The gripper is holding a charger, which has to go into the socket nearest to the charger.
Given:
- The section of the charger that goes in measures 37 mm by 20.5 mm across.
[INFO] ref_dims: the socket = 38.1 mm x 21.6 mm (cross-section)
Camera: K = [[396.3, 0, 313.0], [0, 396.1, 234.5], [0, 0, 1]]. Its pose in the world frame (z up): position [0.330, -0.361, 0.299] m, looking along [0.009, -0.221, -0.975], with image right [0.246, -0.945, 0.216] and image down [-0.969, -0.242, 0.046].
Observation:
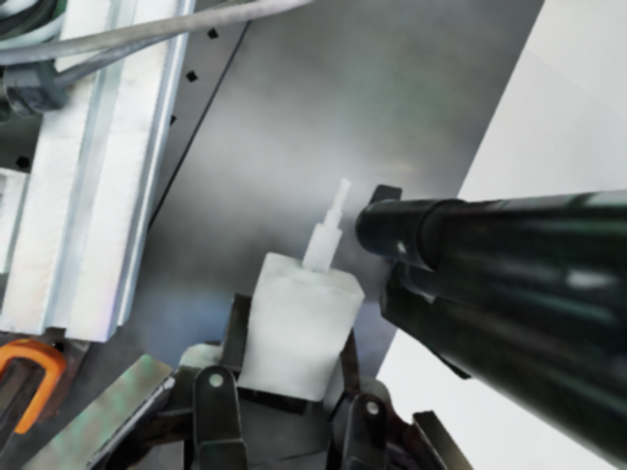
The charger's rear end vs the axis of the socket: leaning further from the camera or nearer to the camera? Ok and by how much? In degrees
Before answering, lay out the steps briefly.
Leading end at [270, 395]
50 mm back along its center line: [308, 288]
If it were straight, that would be at [306, 288]
The difference has a component of 0.9 px further from the camera
At about 1.09 px/mm, that's 0.9 / 1.09 = 0.8 mm
Its rear end leans asin(0.8 / 50) = 1° that way, so its leading end points nearer to the camera
Answer: further, 1 deg
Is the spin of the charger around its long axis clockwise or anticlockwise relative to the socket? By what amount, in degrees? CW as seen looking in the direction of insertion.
anticlockwise, 9 deg
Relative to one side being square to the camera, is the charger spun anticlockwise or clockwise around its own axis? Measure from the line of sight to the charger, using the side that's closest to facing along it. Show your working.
Across its leading end, its midline runs from [253, 391] to [286, 398]
Square to the camera, that would run from [254, 389] to [286, 401]
So it's rolled about 15° anticlockwise
Answer: anticlockwise
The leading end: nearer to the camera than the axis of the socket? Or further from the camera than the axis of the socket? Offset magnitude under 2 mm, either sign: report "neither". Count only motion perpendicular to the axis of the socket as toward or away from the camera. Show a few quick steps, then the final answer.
Leading end at [270, 395], socket at [269, 387]
Gap along the axis ≈ 0.2 mm
Pushed straight in, it lands at [270, 395]
Its miss has a component of 6.7 px nearer to the camera
Scale that way ≈ 1.63 px/mm
Offset = 6.7 / 1.63 = 4.1 mm
Answer: nearer
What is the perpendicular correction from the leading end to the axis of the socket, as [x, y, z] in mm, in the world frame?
[1.3, 0.4, -4.2]
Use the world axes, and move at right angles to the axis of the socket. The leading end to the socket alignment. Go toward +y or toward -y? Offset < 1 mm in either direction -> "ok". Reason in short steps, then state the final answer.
Move to the right ≈ -1.5 mm, along [-0.08, -0.97, 0.24]
Move further from the camera ≈ 4.1 mm, along [0.29, -0.25, -0.92]
y: -1.5 × -0.97 + 4.1 × -0.25 = 0.4 mm
Answer: ok
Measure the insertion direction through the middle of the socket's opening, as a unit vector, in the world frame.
[-0.95, 0.00, -0.30]
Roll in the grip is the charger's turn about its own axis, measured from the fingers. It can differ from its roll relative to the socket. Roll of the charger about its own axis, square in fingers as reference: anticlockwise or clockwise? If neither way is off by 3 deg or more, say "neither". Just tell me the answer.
neither
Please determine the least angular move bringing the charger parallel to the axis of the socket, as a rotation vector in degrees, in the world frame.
[0, -1, 1]
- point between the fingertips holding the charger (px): [288, 318]
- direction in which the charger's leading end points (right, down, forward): [-0.32, 0.91, 0.27]
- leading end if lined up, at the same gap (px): [269, 387]
